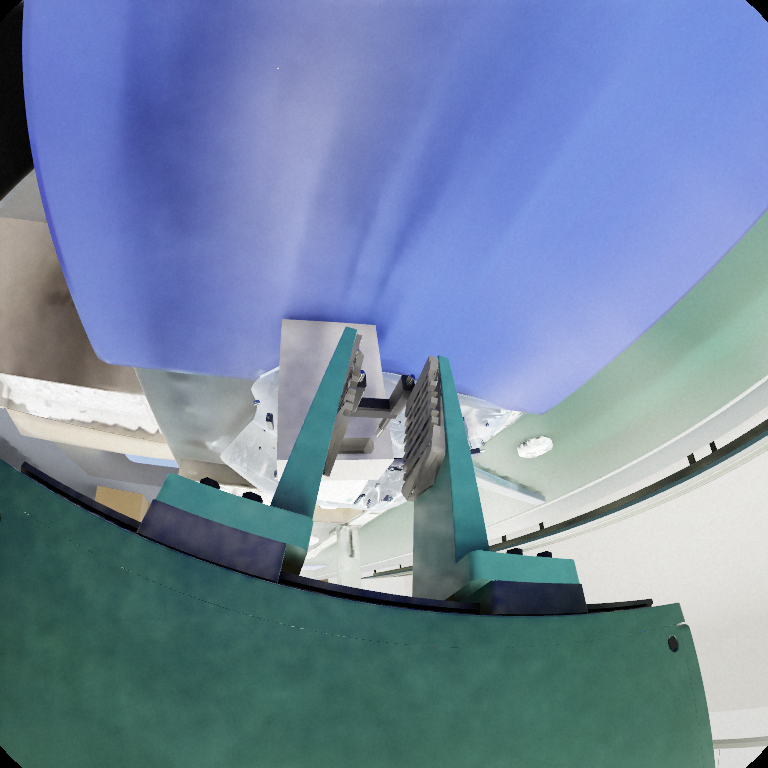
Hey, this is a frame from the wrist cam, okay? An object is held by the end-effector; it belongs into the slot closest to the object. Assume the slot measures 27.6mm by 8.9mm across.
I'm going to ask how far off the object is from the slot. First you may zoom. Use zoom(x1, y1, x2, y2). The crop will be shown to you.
zoom(310, 350, 430, 470)
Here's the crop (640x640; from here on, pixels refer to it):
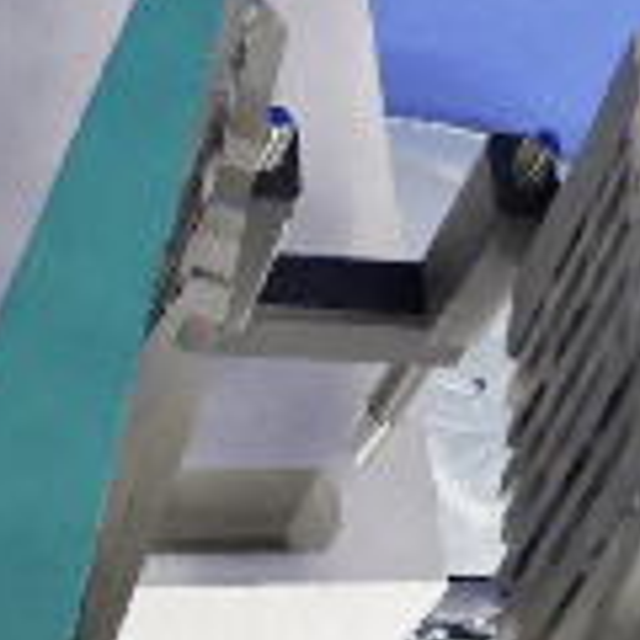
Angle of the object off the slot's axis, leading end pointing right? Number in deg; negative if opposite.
-0.5
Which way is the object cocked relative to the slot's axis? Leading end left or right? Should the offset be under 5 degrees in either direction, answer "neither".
neither
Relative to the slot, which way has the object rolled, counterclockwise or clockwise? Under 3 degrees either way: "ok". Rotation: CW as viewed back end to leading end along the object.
ok
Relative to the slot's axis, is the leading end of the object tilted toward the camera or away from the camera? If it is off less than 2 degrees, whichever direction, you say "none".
none
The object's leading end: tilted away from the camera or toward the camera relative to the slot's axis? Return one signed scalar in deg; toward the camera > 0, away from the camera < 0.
1.5
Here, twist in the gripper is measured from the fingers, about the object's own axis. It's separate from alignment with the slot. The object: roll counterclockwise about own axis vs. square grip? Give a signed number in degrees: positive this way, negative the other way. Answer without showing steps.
14.2
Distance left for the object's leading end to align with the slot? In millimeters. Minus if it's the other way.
2.5
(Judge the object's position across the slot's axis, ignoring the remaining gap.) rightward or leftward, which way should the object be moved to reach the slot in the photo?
leftward
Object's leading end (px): (258, 447)
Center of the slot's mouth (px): (199, 510)
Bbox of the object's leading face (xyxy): [131, 422, 383, 470]
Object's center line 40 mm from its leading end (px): (378, 202)
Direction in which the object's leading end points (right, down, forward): [-0.27, 0.54, 0.80]
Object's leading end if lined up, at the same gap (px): (230, 439)
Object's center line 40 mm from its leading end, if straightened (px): (369, 211)
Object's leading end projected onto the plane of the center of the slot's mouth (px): (225, 518)
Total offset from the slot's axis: 2.5 mm
